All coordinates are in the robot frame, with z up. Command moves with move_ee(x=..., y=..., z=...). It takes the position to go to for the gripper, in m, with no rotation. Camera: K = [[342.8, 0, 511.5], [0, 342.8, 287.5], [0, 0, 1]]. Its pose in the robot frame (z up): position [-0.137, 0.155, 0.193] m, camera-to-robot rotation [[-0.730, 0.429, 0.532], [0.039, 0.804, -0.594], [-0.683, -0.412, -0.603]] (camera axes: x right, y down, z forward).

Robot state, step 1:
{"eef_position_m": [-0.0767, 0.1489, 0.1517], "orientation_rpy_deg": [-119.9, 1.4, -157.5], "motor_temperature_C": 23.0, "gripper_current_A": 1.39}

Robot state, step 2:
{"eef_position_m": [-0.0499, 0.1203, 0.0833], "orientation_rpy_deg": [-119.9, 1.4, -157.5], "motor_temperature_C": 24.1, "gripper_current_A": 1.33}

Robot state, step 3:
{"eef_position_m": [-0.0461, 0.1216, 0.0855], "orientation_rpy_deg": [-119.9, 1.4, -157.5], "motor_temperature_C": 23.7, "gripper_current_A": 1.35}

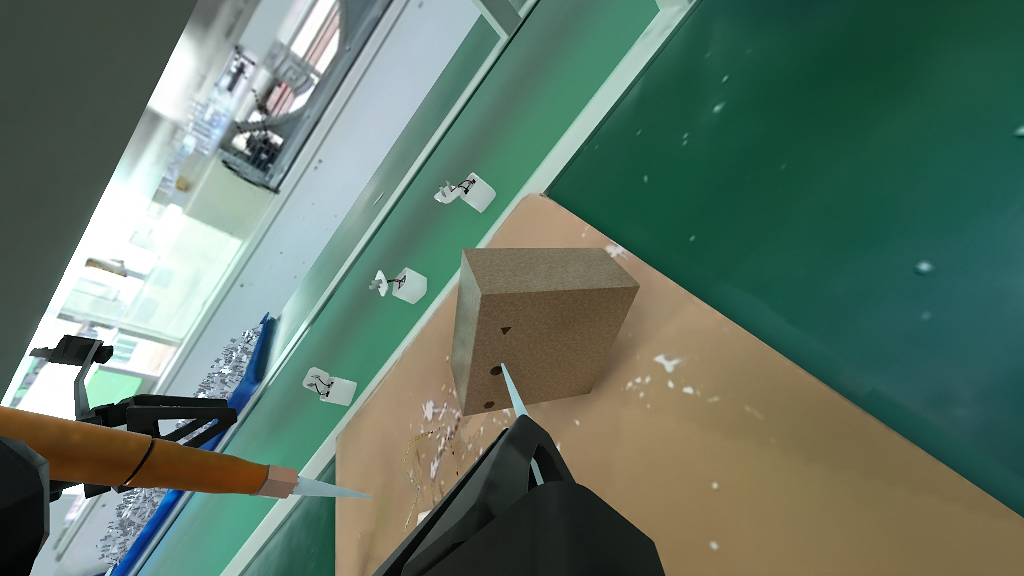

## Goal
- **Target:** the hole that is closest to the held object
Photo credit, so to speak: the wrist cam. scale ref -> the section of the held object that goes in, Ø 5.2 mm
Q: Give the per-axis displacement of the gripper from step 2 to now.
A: [0.0038, 0.0013, 0.0022]
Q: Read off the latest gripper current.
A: 1.35 A
